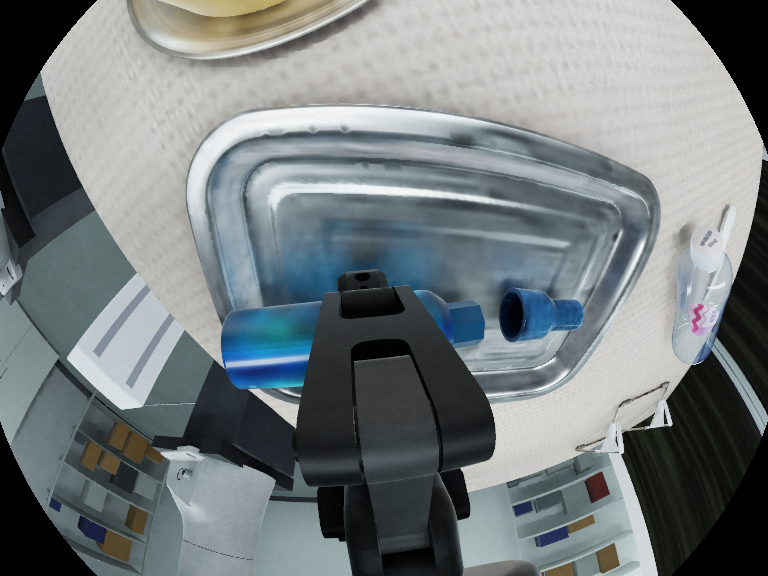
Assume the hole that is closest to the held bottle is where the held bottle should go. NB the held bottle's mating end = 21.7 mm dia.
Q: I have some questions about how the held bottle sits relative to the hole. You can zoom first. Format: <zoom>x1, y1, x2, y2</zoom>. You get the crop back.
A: <zoom>440, 270, 580, 410</zoom>
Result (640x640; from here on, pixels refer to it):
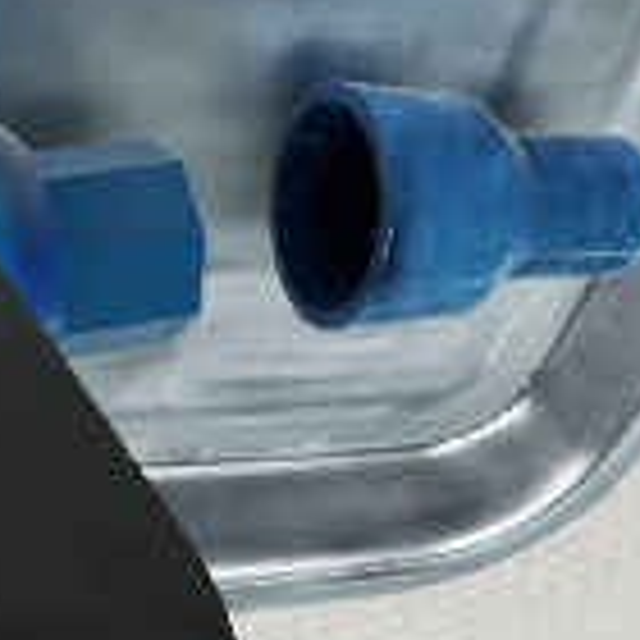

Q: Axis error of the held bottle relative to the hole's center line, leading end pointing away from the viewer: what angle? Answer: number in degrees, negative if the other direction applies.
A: 3

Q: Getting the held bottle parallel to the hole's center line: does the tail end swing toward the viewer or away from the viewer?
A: Away

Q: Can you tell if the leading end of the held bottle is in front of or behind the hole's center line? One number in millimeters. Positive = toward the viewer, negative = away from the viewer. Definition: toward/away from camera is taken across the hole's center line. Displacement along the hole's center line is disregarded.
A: -4.3

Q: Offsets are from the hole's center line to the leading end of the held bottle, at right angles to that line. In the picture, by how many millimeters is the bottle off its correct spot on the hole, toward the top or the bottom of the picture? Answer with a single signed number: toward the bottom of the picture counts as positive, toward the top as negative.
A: +3.7 mm

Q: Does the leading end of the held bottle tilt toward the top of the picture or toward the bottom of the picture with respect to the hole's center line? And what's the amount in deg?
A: 9° up

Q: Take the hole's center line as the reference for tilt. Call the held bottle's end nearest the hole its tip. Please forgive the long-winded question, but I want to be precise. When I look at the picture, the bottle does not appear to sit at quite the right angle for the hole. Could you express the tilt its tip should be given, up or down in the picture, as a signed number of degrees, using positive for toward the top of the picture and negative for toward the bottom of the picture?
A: -9°

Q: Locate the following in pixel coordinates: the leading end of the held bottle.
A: (160, 238)

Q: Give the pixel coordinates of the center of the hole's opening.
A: (324, 206)

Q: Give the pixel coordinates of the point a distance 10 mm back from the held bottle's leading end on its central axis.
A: (80, 251)

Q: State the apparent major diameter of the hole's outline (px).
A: 213

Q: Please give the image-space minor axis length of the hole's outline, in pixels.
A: 101

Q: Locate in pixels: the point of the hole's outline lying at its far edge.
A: (276, 207)

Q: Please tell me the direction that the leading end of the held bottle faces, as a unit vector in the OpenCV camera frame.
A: [0.99, -0.11, 0.13]

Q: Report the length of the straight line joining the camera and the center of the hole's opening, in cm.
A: 15.3 cm

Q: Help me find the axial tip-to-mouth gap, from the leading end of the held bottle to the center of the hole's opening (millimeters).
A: 19.2

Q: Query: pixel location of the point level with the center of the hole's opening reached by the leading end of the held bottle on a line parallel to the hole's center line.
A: (306, 238)

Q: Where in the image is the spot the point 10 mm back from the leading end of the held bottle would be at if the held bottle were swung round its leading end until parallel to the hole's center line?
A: (78, 238)

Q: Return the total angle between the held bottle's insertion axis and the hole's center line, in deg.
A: 9
